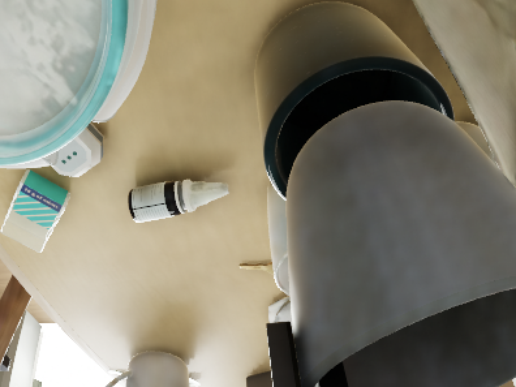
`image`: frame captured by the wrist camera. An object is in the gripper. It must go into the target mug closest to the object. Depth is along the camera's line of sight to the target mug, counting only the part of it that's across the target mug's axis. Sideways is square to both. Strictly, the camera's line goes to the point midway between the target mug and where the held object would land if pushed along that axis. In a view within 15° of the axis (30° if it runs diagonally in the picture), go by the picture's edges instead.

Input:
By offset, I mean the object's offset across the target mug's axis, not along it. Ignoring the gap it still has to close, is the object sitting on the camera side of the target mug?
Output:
Yes

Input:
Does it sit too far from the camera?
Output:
No.

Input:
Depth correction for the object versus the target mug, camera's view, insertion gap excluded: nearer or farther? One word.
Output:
farther
